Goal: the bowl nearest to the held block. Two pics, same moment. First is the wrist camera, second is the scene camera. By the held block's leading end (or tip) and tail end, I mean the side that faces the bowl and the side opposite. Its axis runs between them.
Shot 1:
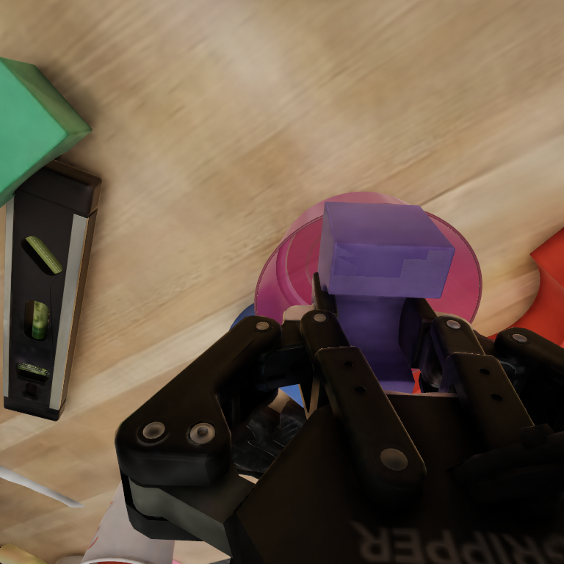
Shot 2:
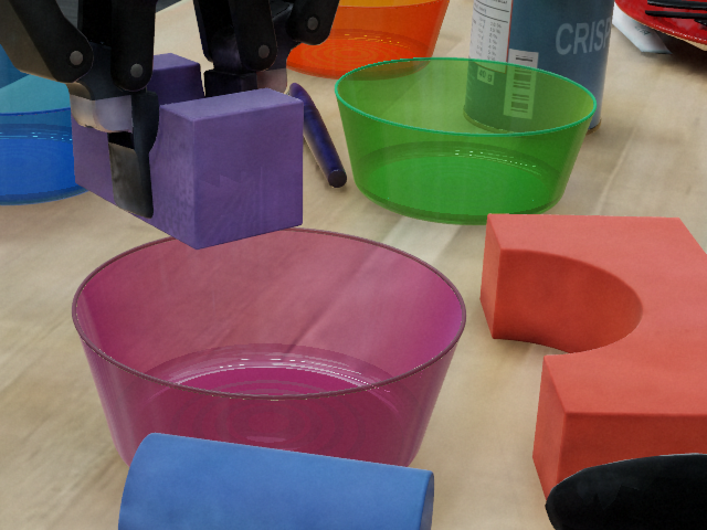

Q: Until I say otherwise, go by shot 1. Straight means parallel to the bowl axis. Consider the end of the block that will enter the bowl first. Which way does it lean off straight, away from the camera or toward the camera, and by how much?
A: Away from the camera, 3°
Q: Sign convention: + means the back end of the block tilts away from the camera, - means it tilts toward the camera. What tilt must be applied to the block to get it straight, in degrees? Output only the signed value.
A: +3
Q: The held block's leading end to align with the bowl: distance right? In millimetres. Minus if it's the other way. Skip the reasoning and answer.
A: 0.4
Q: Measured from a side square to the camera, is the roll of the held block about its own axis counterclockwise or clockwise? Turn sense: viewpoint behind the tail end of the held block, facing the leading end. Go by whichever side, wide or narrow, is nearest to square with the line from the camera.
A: clockwise
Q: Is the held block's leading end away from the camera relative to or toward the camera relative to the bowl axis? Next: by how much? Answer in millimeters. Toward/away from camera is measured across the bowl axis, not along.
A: toward, 33.2 mm
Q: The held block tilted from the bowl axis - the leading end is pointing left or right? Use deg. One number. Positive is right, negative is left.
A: -1
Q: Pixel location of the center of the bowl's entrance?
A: (365, 308)
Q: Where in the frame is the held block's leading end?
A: (358, 284)
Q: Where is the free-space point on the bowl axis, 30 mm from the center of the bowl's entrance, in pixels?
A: (375, 348)
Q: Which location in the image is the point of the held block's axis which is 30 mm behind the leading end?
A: (371, 327)
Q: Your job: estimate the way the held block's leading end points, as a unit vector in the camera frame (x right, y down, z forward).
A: [0.01, -0.52, 0.86]
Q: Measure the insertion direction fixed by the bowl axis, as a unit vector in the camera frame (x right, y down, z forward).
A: [0.02, -0.56, 0.83]
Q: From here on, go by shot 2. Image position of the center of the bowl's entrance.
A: (270, 300)
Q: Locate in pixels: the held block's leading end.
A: (184, 204)
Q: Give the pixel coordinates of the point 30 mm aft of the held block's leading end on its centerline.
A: (181, 109)
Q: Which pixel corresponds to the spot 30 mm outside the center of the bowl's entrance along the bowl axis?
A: (272, 209)
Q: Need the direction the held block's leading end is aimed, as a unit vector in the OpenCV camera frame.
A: [-0.02, 0.93, 0.37]
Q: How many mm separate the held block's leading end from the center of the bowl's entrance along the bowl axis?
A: 23.5 mm
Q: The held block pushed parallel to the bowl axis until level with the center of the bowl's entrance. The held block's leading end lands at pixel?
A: (185, 273)
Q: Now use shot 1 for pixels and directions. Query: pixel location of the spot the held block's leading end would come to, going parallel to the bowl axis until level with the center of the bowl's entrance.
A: (351, 257)
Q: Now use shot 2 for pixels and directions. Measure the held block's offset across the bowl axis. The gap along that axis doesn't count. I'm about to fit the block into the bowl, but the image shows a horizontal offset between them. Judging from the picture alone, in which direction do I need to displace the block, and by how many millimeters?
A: Right, 26.6 mm.
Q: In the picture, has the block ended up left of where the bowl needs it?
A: Yes
